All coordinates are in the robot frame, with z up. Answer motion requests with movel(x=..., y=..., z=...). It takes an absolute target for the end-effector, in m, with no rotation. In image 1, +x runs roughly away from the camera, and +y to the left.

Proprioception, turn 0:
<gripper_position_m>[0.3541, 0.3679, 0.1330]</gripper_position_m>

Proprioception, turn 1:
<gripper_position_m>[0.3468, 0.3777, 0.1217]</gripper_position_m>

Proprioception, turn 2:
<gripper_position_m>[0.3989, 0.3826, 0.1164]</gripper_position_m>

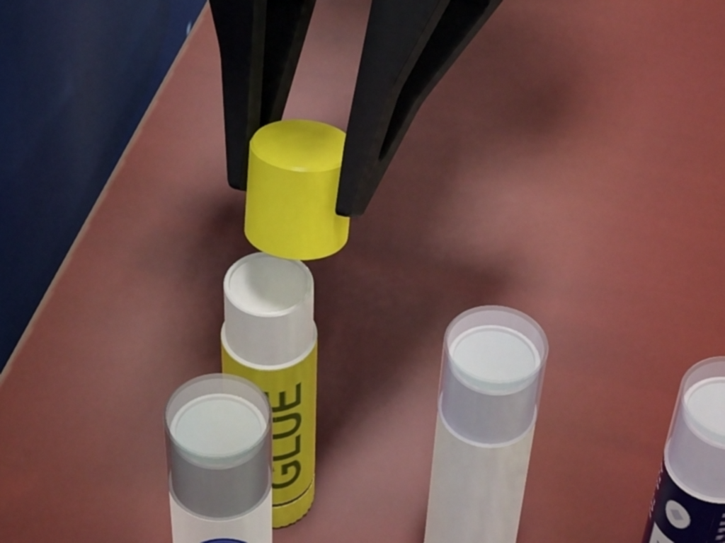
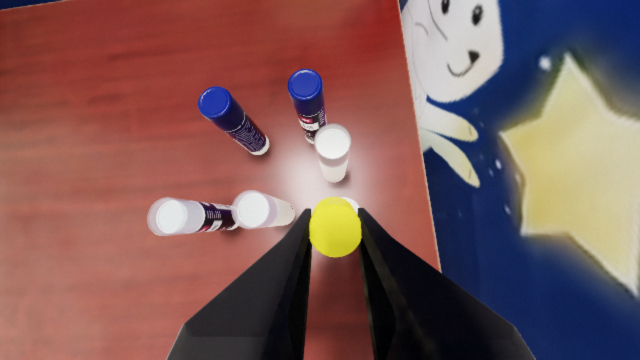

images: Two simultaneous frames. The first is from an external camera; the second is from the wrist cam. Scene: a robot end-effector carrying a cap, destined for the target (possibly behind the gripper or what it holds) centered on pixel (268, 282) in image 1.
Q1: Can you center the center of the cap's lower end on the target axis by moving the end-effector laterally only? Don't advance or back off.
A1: movel(x=0.3989, y=0.3893, z=0.1164)
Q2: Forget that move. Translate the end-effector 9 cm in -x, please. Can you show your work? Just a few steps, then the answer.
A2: Now at [0.3989, 0.3826, 0.1164]
Move by [-0.0900, 0.0000, 0.0000]
x: 0.3989 - 0.0900 = 0.3089
y: 0.3826 + 0.0000 = 0.3826
z: 0.1164 + 0.0000 = 0.1164
Final answer: movel(x=0.3089, y=0.3826, z=0.1164)
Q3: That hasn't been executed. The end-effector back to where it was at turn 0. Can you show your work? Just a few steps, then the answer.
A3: Now at [0.3989, 0.3826, 0.1164]
Move by [-0.0448, -0.0147, 0.0166]
x: 0.3989 - 0.0448 = 0.3541
y: 0.3826 - 0.0147 = 0.3679
z: 0.1164 + 0.0166 = 0.1330
Final answer: movel(x=0.3541, y=0.3679, z=0.1330)
